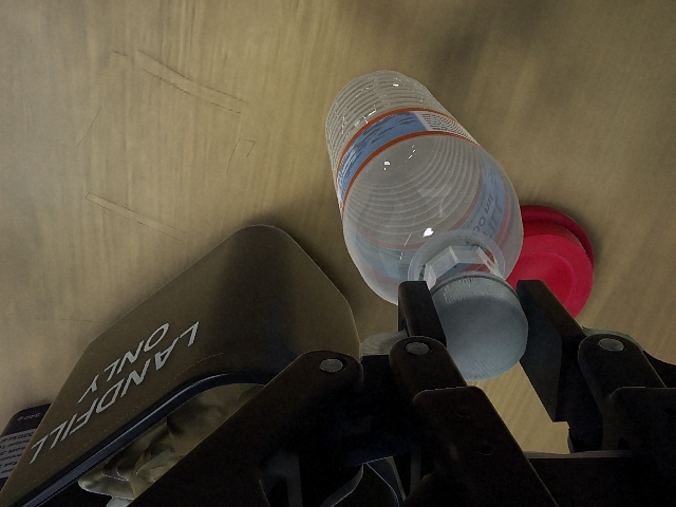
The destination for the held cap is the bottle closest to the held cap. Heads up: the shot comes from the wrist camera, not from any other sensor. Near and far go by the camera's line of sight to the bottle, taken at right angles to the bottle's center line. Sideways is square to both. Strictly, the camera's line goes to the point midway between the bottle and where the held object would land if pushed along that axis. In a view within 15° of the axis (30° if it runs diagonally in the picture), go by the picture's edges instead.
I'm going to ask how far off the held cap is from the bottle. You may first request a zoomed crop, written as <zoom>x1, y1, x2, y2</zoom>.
<zoom>380, 220, 550, 390</zoom>
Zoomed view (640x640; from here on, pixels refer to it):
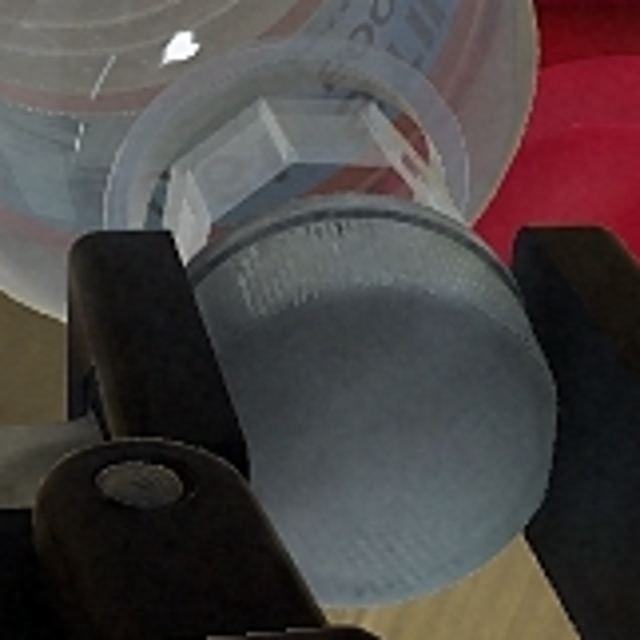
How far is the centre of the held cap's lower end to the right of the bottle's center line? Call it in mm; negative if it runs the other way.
-2
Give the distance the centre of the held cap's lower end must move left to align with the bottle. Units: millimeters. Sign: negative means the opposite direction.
-2
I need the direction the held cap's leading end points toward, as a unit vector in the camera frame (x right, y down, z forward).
[0.01, -0.43, 0.90]
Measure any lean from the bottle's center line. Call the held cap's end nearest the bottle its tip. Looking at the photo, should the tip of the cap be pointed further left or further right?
It should be pointed further left.
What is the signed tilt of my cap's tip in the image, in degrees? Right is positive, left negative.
4°
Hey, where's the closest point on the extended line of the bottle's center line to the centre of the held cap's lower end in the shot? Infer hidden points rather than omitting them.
(361, 350)
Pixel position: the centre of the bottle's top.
(321, 272)
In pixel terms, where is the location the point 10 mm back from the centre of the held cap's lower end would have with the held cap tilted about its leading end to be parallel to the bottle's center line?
(371, 440)
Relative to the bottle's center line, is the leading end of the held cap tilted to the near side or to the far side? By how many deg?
Far side, 4°
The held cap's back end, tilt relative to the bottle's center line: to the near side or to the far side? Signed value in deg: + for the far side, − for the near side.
-4
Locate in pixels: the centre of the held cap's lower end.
(333, 363)
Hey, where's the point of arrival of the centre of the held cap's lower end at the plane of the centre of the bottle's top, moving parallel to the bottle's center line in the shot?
(295, 284)
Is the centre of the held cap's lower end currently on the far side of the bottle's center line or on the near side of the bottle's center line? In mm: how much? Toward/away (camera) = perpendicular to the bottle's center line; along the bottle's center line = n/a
0 mm
